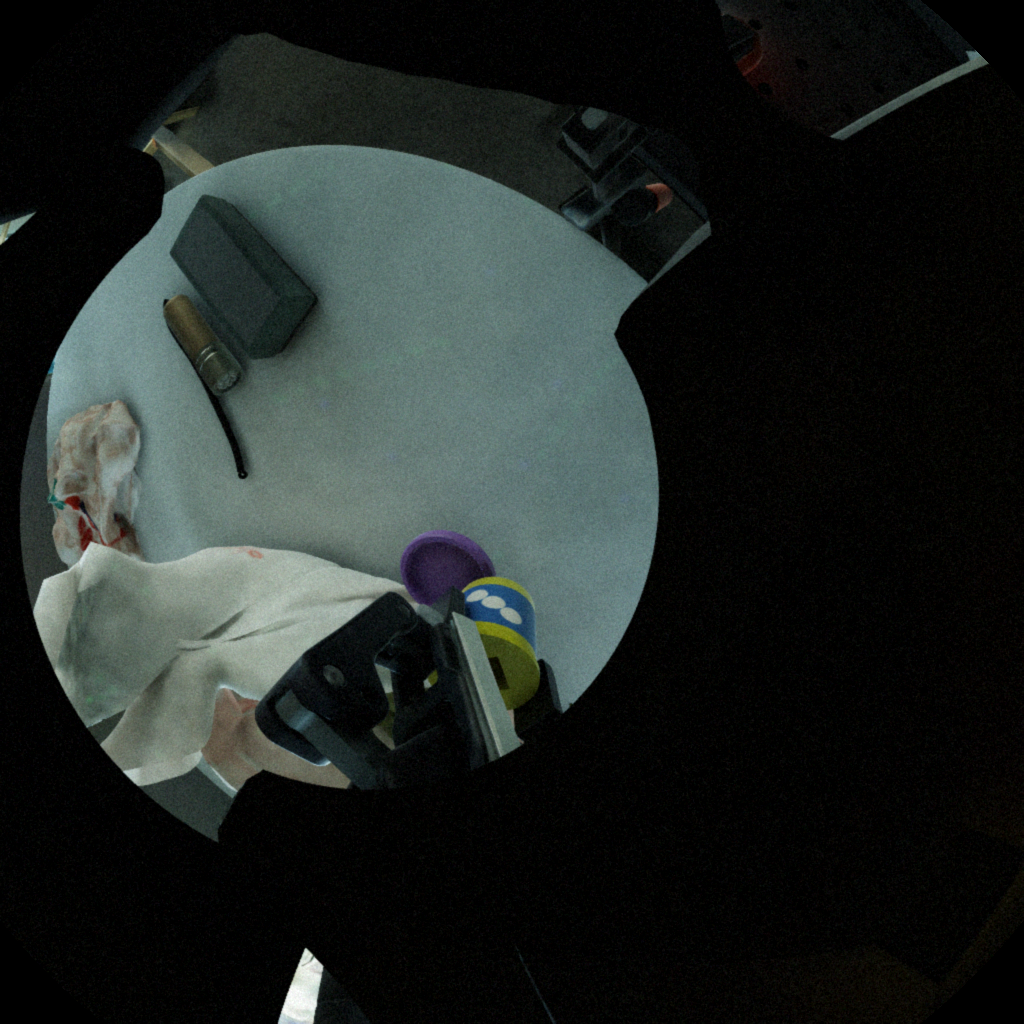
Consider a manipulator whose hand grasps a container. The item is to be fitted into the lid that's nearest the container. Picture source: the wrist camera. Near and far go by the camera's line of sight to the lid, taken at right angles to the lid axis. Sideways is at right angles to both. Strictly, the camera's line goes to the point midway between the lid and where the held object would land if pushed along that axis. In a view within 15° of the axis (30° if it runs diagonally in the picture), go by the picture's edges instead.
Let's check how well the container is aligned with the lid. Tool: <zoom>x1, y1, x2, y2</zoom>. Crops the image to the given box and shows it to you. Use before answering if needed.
<zoom>360, 430, 690, 760</zoom>
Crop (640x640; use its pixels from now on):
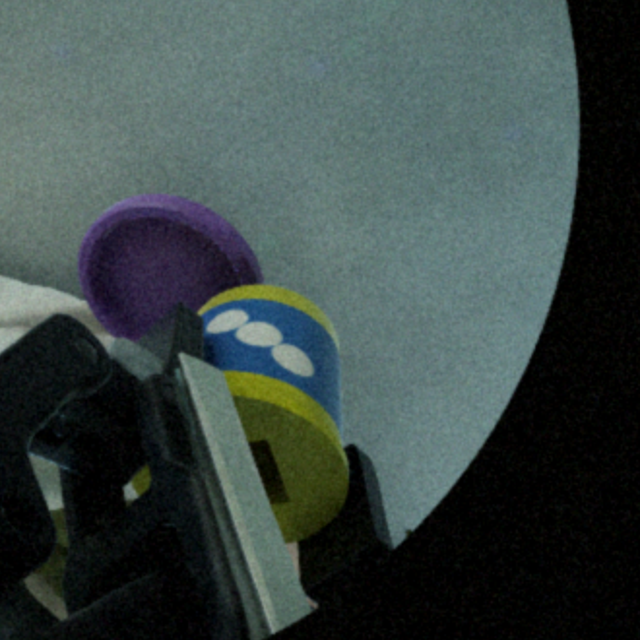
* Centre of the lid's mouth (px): [164, 290]
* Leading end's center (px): [264, 343]
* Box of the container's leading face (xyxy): [190, 282, 339, 399]
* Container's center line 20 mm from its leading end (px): [254, 393]
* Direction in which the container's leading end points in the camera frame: [0.09, -0.41, 0.91]
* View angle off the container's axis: 37.3 degrees
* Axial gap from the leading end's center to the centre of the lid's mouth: 5 mm
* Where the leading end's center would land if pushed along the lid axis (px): [269, 333]

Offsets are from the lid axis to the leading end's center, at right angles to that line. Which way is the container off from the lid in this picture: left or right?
right

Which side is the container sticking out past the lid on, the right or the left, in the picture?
right

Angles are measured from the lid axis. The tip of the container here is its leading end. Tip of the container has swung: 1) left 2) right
1

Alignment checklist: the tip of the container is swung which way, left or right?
left
